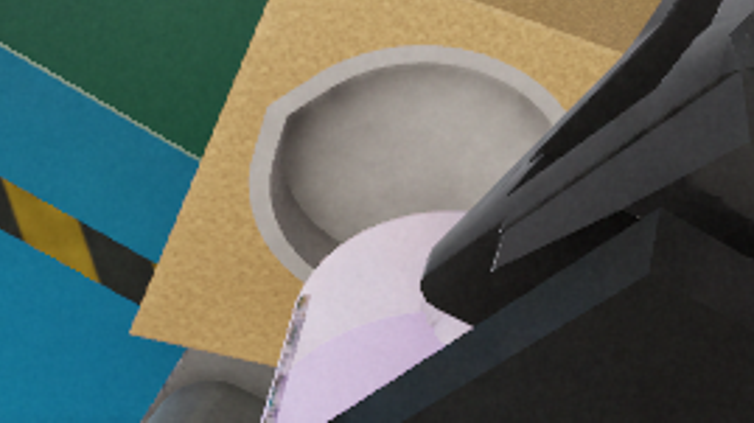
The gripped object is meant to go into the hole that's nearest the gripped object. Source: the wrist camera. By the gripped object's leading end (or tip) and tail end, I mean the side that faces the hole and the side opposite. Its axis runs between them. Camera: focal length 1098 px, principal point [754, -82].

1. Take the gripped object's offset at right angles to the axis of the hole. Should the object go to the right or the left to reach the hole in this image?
The left
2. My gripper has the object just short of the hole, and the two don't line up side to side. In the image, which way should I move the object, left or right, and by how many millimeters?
Left, 8.6 mm
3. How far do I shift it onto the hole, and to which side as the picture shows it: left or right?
8.6 mm to the left
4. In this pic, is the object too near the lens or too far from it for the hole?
Too far
